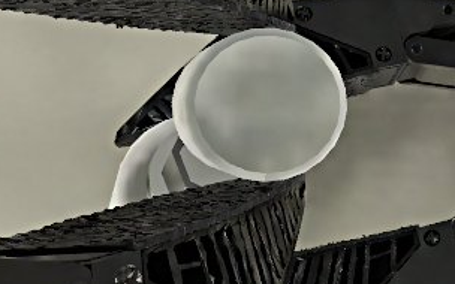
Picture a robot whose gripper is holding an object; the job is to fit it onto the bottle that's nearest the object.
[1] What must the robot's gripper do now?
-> Tilt the object's upper end 14 degrees toward the top of the picture, pivoting on its bottom. Move the object 3 mm toward the bottom of the picture. Then slide it straight on.
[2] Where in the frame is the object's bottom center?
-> (247, 105)
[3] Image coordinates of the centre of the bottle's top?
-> (226, 152)
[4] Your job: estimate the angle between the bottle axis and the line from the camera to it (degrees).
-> 15 degrees
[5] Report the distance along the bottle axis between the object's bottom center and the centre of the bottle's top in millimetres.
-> Hard to tell when looking along the axis: about 18 to 43 mm. A side view would help.
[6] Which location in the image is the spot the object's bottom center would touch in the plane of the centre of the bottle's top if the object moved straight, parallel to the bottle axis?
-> (225, 140)
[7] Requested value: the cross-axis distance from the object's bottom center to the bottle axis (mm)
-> 3 mm
